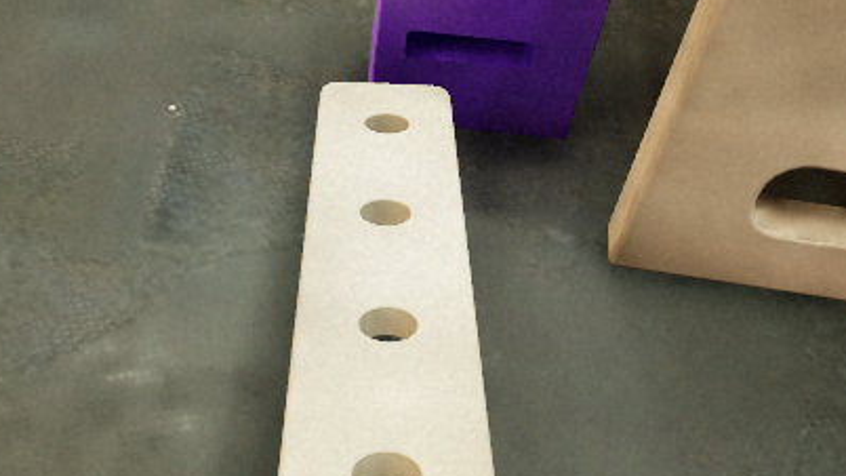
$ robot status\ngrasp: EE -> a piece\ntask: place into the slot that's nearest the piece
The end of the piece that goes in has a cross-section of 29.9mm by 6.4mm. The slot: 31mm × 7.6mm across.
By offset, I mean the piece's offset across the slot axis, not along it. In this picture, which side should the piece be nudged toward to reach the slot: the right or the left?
It should be nudged toward the right.

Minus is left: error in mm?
-20 mm

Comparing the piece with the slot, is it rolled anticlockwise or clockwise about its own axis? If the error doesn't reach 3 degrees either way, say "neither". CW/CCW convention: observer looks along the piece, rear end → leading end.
anticlockwise

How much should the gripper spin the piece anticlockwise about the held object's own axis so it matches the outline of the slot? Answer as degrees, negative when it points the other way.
-4.5

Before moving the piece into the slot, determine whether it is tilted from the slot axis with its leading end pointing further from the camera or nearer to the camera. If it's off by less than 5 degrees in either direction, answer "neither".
further

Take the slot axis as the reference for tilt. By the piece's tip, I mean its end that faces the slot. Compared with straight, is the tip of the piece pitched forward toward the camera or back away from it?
The tip is pitched back away from the camera.

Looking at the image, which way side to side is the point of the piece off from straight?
Left

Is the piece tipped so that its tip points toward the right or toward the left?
Its tip points toward the left.

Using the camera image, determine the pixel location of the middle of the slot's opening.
[468, 50]

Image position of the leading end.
[383, 94]

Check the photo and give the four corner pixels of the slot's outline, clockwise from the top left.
[407, 29], [535, 43], [528, 69], [403, 56]

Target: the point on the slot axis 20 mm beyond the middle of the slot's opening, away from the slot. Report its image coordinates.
[471, 103]

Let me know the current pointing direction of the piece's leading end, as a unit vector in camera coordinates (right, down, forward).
[0.01, -0.66, 0.75]

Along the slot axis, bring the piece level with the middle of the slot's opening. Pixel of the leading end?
[385, 50]

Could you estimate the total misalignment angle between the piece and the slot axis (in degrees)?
13.7 degrees
